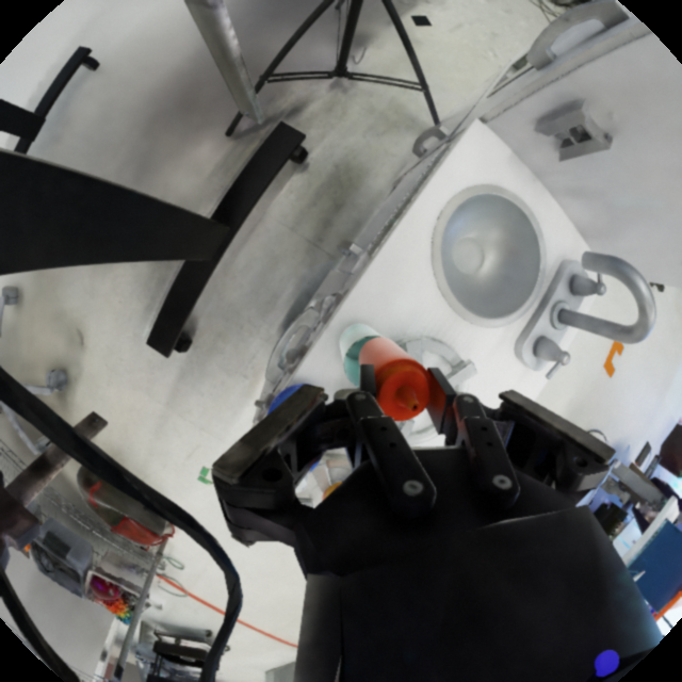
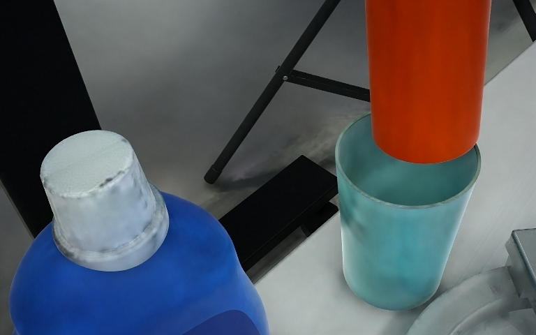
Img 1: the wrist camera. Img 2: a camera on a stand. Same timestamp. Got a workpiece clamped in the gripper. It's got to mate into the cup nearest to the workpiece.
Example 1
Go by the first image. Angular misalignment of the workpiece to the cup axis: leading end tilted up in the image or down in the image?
down
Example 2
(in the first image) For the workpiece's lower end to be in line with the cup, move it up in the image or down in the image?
down
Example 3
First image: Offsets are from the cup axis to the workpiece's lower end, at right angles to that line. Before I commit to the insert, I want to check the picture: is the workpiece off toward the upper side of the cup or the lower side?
It's off toward the upper side in the picture.
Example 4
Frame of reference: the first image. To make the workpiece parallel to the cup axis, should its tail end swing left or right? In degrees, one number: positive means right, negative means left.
6
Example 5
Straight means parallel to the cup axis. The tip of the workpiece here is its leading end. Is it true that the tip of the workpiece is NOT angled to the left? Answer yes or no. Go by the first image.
yes
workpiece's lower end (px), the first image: (379, 358)
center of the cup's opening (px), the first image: (372, 363)
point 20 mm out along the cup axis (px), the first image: (377, 372)
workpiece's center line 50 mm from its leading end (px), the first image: (390, 374)
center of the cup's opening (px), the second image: (406, 153)
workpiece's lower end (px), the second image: (424, 132)
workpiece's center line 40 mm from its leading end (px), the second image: (426, 20)
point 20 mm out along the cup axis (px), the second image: (412, 106)
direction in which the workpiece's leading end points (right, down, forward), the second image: [0.14, 0.77, 0.63]
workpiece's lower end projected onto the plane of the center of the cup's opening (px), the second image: (423, 141)
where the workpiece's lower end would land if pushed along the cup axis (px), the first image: (378, 356)
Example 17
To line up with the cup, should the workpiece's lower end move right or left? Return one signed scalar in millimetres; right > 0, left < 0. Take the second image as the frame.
-5
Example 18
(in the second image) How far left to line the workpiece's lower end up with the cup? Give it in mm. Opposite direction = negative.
5
